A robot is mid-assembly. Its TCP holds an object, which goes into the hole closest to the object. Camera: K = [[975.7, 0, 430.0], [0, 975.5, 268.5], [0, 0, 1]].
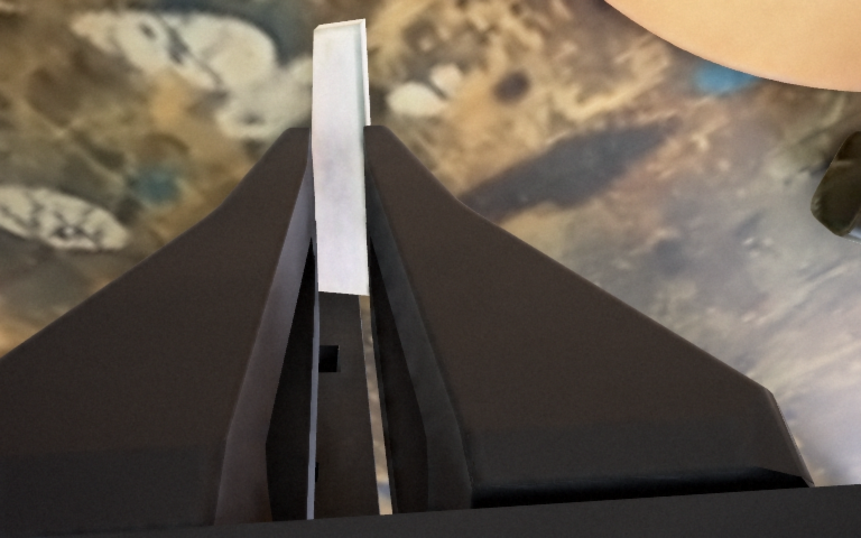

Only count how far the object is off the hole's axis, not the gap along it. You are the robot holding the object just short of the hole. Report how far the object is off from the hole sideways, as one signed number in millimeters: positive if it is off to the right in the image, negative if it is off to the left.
+5.8 mm
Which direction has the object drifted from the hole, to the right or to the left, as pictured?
It has drifted to the right.
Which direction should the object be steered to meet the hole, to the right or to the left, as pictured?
It should be steered to the left.
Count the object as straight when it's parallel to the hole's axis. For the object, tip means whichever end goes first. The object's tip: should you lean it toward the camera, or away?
away
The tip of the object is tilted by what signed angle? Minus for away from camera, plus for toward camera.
+13°
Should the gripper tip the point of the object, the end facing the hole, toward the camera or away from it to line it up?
Away from it
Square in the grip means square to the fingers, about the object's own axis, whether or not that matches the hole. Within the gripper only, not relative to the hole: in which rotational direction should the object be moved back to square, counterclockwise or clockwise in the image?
Counterclockwise
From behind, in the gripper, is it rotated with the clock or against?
with
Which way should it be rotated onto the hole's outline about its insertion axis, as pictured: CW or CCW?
CCW
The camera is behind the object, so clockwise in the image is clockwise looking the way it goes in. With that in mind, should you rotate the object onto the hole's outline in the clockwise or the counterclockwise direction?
Rotate it in the counterclockwise direction.
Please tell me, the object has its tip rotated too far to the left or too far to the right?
Too far to the right.
